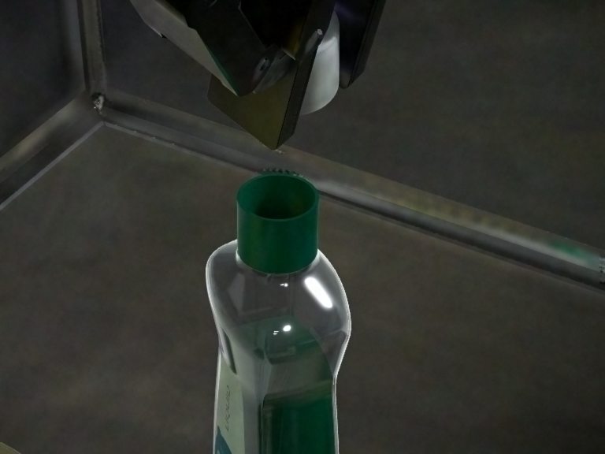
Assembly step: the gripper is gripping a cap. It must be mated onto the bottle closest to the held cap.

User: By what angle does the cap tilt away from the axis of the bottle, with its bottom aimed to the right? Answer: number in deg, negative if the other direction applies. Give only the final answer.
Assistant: 1
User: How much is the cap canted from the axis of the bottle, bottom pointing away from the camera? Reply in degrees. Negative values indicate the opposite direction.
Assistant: 12
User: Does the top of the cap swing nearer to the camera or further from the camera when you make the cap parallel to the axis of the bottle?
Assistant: Further
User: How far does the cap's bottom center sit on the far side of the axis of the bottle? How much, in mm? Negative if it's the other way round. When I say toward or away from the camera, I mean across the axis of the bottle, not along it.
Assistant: 1.7
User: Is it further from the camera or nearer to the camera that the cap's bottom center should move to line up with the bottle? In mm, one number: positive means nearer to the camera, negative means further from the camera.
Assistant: 1.7
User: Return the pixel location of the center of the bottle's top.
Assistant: (277, 196)
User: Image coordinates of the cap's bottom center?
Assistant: (290, 82)
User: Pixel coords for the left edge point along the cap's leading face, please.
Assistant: (241, 82)
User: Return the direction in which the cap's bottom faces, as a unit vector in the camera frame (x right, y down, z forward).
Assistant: [0.01, 0.65, 0.76]
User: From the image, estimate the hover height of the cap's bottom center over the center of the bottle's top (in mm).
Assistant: 32.1 mm
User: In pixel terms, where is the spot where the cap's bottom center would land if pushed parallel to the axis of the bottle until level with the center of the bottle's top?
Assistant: (288, 192)
